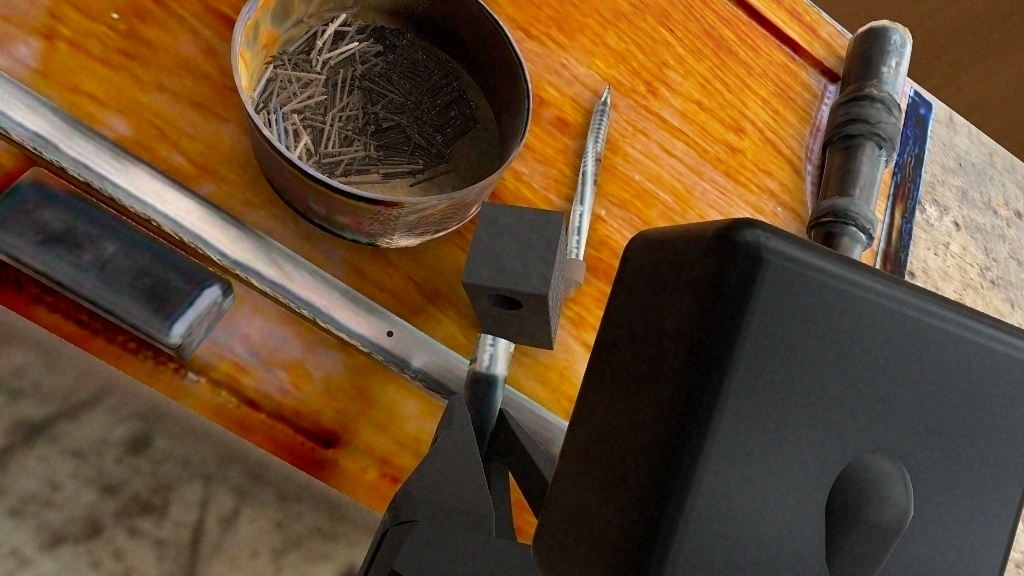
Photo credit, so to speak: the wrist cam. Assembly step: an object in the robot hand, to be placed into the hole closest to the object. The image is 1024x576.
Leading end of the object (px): (496, 338)
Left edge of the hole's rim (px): (483, 297)
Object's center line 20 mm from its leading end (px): (481, 396)
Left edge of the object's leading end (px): (477, 333)
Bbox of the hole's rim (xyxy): [483, 293, 523, 310]
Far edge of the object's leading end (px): (495, 340)
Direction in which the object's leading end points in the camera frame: [0.25, -0.95, 0.20]
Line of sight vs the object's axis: 84°
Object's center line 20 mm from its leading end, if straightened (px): (482, 396)
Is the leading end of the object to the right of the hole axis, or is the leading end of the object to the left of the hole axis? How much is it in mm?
Right, 0.5 mm
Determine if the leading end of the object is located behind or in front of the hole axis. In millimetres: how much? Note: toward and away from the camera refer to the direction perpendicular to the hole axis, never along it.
In front, 2.4 mm
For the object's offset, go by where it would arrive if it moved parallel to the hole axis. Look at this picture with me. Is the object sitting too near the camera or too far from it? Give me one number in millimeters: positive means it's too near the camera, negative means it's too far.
+2.4 mm
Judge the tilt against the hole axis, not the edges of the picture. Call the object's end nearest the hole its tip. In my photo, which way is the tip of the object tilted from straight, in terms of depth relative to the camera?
Toward the camera
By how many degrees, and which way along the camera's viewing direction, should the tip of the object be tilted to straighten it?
10° away from the camera
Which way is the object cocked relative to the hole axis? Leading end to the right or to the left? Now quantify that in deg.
Right, 1°
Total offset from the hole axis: 2.5 mm
